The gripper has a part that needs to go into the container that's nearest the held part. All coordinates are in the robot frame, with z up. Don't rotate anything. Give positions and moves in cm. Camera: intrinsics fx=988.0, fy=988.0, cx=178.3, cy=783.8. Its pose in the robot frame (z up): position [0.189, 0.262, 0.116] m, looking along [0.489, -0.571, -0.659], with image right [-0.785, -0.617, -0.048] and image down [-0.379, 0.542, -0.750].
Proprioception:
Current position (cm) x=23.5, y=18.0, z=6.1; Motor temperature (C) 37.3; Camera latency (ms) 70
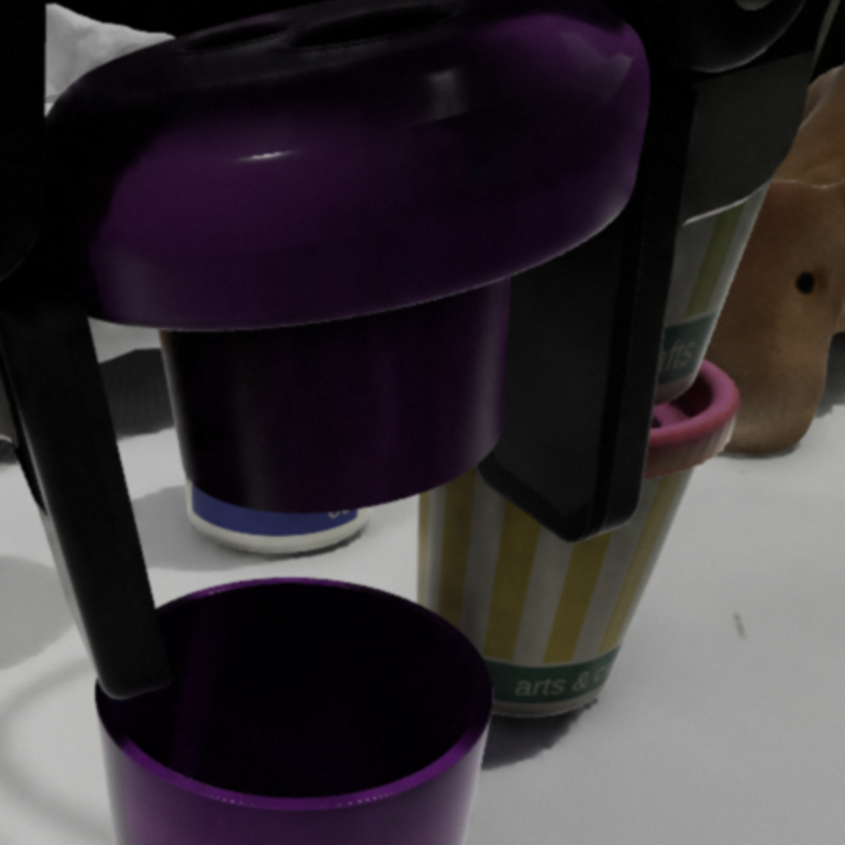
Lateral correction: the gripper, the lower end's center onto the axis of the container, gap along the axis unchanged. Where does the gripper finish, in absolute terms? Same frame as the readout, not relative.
x=23.7, y=18.3, z=6.1
